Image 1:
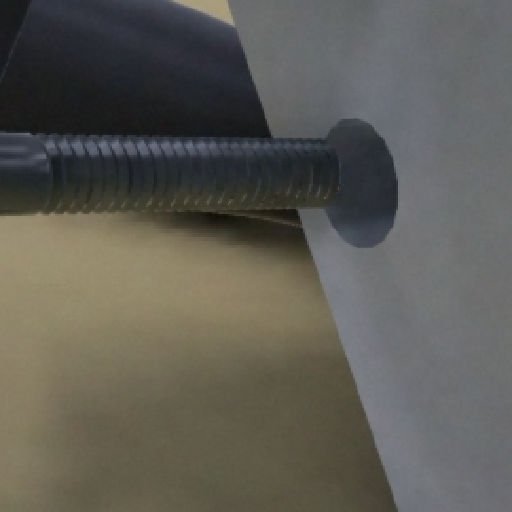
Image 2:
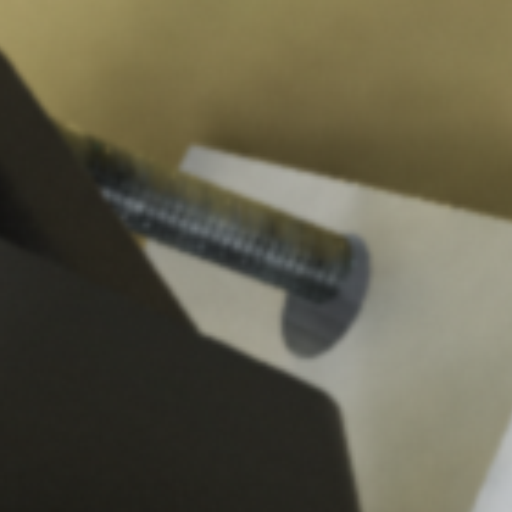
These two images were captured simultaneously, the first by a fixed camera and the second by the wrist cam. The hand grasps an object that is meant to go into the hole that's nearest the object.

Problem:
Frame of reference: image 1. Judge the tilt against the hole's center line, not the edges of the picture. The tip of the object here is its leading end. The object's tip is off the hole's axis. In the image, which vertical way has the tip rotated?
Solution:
Down
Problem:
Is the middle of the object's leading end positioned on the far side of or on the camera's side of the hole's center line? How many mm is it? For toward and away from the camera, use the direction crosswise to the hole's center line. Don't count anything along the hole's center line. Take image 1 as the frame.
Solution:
2 mm to the far side
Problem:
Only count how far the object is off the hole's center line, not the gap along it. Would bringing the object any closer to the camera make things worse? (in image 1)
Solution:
No
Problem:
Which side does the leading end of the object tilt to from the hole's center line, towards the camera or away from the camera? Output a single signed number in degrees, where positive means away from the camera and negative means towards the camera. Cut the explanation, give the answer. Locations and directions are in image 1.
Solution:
3
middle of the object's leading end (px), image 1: (324, 173)
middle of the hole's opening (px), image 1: (356, 184)
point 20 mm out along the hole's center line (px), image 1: (107, 222)
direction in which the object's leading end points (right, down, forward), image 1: [0.75, -0.12, 0.65]
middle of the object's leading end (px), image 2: (333, 270)
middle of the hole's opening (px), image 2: (325, 295)
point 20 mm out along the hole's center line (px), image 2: (90, 179)
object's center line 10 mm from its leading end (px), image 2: (219, 226)
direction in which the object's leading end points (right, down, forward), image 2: [0.80, 0.31, 0.51]
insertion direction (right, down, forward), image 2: [0.81, 0.40, 0.43]
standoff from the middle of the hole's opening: 1 mm
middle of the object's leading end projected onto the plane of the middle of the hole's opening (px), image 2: (347, 277)
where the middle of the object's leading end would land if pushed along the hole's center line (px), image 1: (337, 171)
